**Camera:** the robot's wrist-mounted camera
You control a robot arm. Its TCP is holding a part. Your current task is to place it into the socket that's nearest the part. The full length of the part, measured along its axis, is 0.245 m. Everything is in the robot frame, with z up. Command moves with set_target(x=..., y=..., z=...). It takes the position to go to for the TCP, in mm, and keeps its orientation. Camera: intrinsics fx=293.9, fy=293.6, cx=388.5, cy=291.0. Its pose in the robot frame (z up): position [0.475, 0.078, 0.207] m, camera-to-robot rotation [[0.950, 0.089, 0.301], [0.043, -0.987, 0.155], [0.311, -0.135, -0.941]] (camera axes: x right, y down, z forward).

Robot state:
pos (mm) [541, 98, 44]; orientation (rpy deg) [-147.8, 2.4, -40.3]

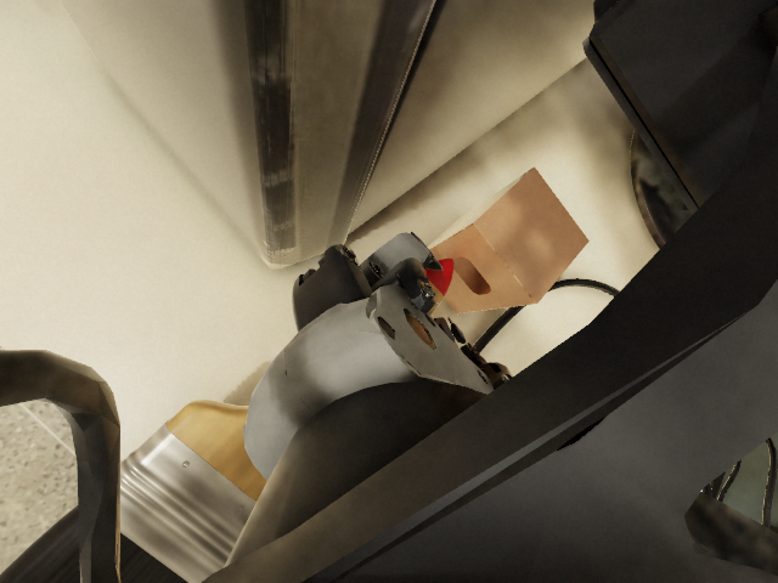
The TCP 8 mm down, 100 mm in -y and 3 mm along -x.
set_target(x=538, y=-2, z=36)
